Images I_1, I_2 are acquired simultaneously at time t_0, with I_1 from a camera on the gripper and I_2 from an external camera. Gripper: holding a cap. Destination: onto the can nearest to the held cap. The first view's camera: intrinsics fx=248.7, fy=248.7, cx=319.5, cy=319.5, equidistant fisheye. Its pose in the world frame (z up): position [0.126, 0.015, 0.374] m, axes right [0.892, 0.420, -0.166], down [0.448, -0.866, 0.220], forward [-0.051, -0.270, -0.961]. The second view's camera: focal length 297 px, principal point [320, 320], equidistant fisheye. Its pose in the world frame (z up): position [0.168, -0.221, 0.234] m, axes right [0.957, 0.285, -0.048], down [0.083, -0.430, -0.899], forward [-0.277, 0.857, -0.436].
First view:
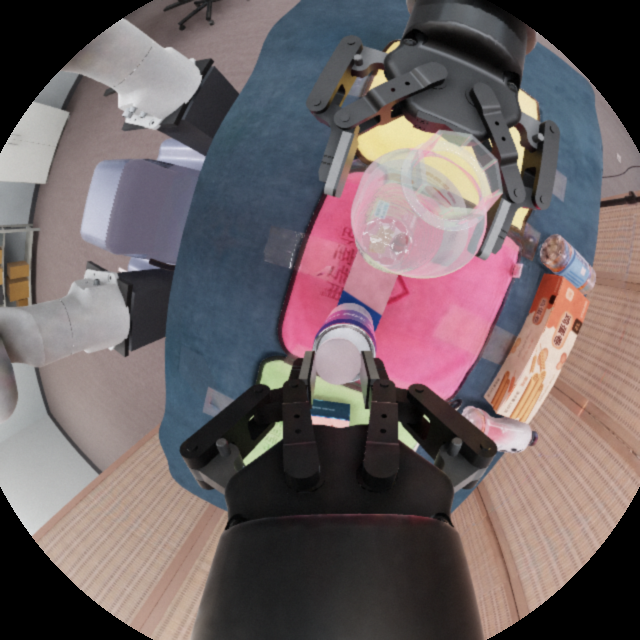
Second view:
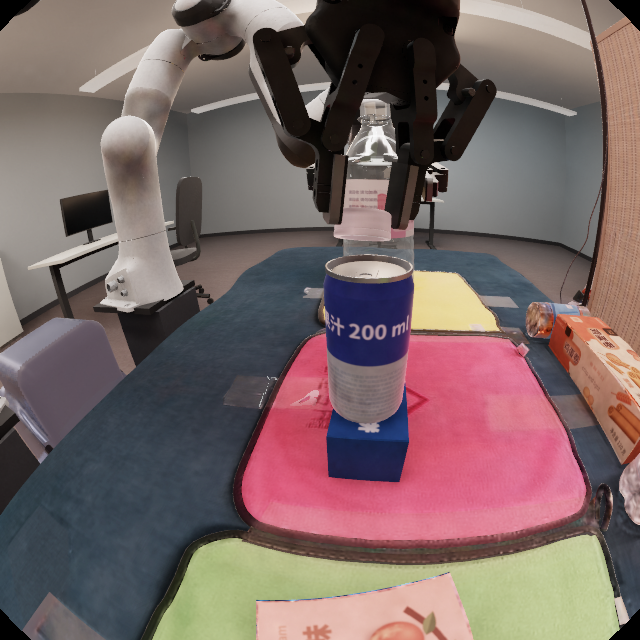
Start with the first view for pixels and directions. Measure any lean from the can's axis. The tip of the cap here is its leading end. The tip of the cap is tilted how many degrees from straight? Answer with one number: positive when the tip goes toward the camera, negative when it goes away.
-16°

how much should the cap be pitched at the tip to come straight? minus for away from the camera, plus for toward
+16°

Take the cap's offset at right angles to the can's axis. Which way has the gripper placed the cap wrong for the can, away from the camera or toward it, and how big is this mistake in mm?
Toward the camera, 1.4 mm.

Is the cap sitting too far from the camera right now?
No

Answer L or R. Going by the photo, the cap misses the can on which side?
L

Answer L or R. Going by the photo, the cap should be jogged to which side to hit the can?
R

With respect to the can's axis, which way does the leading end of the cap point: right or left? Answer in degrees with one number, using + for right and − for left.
-5
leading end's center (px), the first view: [337, 359]
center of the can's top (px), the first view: [343, 353]
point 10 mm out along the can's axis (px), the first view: [342, 358]
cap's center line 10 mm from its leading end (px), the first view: [337, 361]
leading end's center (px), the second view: [362, 238]
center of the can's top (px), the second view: [369, 268]
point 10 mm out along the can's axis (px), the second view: [369, 252]
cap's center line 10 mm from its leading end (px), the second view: [363, 221]
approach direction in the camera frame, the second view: [0.05, 0.90, 0.44]
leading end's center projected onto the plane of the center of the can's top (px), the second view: [362, 268]
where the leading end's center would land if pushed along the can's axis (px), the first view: [339, 351]
